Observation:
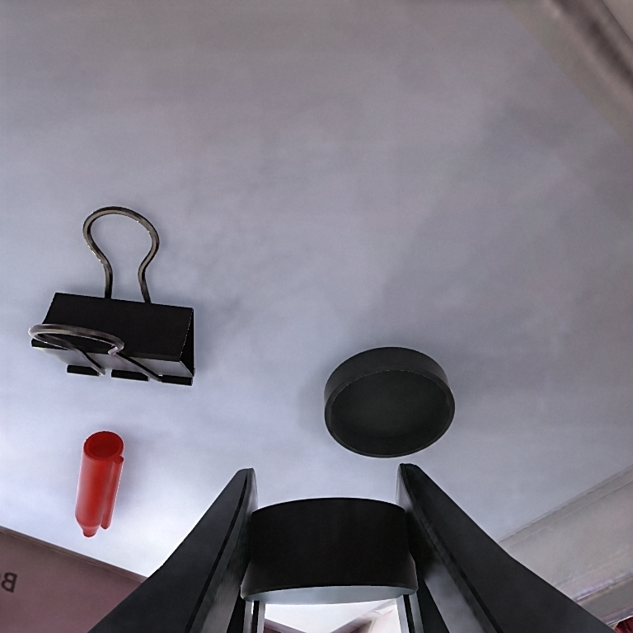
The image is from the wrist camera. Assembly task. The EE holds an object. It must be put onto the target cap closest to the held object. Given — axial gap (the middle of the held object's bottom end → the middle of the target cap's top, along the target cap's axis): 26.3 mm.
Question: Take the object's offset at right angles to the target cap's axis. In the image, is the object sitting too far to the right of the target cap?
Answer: No
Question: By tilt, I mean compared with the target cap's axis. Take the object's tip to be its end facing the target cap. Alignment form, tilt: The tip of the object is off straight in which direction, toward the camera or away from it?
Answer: The tip is off straight by 20° toward the camera.
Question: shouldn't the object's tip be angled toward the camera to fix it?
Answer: no
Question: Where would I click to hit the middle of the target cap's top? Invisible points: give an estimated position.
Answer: (389, 416)
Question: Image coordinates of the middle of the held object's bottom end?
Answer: (326, 518)
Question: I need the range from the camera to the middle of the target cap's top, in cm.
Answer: 11.6 cm
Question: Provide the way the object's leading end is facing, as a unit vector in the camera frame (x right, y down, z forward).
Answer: [-0.03, -0.81, 0.59]
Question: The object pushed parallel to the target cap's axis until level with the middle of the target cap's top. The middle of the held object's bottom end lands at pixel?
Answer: (324, 418)
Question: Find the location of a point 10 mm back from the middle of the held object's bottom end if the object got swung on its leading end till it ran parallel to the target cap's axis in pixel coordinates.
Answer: (327, 571)
